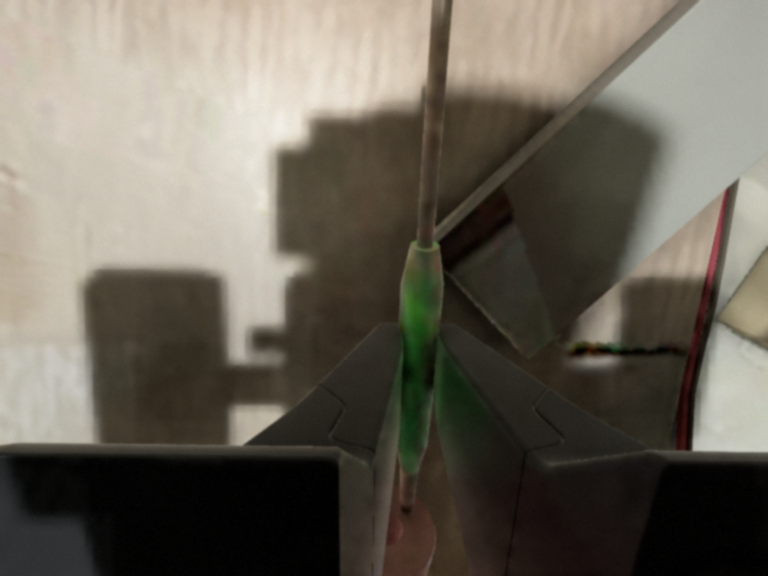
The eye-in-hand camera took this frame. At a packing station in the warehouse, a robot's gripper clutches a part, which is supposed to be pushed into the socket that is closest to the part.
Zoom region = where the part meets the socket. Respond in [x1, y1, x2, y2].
[330, 400, 490, 560]
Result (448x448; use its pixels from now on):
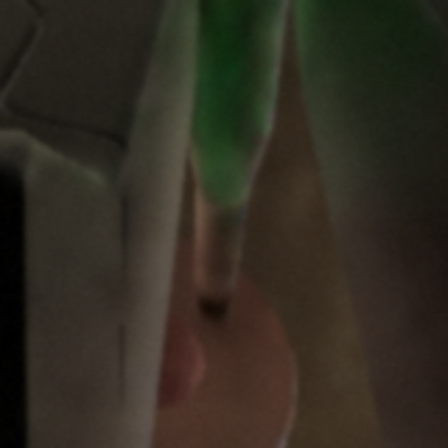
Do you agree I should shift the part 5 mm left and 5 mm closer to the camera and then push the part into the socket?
No. Tilt the part's back end 7° right, pivoting on its leading end. Then make that move, and push it straight in.
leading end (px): (213, 308)
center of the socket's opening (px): (144, 354)
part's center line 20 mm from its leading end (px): (225, 141)
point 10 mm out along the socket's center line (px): (162, 273)
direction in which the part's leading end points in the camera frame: [-0.03, 0.87, 0.49]
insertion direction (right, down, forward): [-0.15, 0.87, 0.48]
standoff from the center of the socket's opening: 1 mm
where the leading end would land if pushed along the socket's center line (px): (210, 318)
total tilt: 7°
